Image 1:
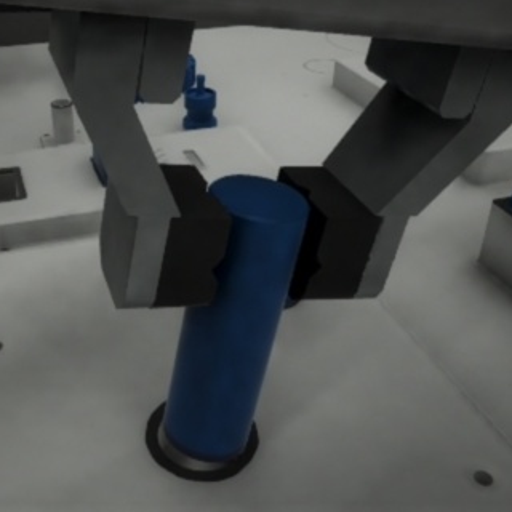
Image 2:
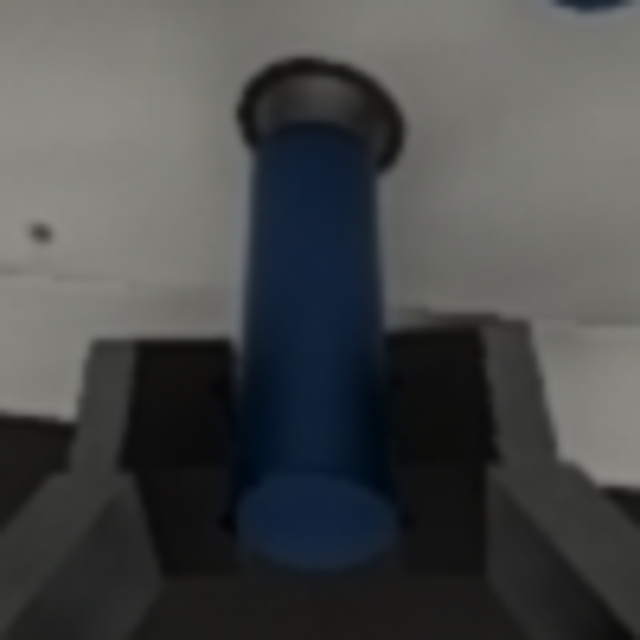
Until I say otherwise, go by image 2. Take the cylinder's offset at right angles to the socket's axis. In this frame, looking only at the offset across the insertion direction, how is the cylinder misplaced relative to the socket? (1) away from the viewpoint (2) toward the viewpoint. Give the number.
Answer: 1

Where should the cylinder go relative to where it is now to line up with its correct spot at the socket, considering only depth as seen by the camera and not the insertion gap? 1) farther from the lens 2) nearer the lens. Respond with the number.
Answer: 2

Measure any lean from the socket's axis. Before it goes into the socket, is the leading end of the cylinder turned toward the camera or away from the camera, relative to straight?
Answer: away

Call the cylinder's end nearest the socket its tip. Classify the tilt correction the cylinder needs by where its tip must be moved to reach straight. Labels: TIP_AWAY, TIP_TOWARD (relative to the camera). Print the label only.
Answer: TIP_TOWARD

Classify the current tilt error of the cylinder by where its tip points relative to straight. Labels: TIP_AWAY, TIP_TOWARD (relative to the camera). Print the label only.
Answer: TIP_AWAY

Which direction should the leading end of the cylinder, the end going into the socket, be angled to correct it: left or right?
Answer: right
